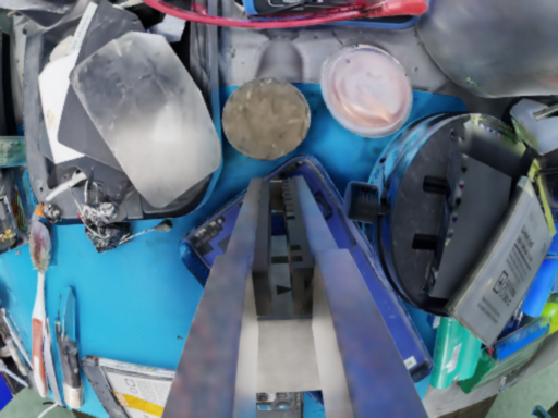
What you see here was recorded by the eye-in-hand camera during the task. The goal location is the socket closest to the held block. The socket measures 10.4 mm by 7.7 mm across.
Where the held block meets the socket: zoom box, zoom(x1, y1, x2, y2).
zoom(220, 140, 350, 270)
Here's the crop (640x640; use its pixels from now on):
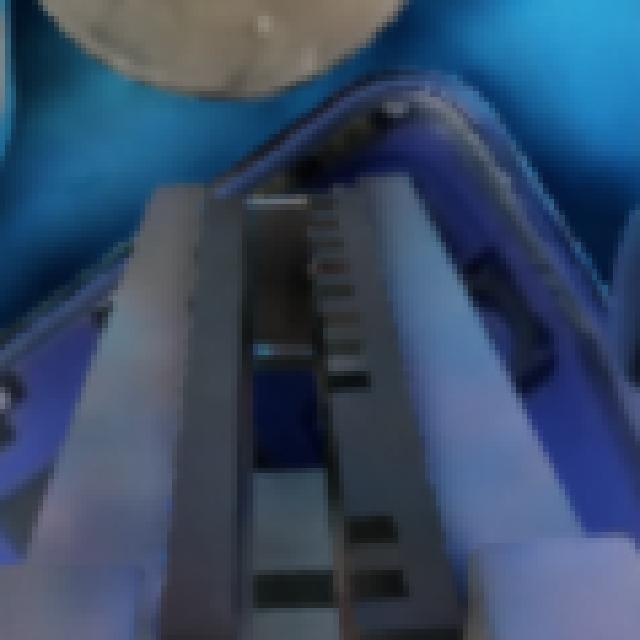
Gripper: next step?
Roll the held block 6.0° clockwise, as seen from its rear end. Then slide it straight in.
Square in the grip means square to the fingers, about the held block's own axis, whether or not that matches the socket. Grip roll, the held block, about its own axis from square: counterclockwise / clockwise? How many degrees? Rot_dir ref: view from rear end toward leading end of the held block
Unclear from this view: probably between 18.0° clockwise and 12.0° counterclockwise. A closer look or another angle would help.
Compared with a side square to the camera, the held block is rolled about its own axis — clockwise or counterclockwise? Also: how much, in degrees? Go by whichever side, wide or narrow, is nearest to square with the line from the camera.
Hard to tell from this view: somewhere between 14.0° clockwise and 16.0° counterclockwise. I'd look again from closer, or from another side.
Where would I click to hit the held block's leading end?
[289, 368]
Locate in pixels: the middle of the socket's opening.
[300, 589]
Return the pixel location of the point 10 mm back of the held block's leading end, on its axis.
[285, 234]
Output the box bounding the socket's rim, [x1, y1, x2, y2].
[231, 569, 371, 611]
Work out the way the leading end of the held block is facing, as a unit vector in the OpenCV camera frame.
[0.04, 0.98, 0.18]
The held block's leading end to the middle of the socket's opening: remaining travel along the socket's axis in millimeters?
17.3 mm
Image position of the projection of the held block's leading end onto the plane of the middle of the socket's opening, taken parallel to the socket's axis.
[298, 585]
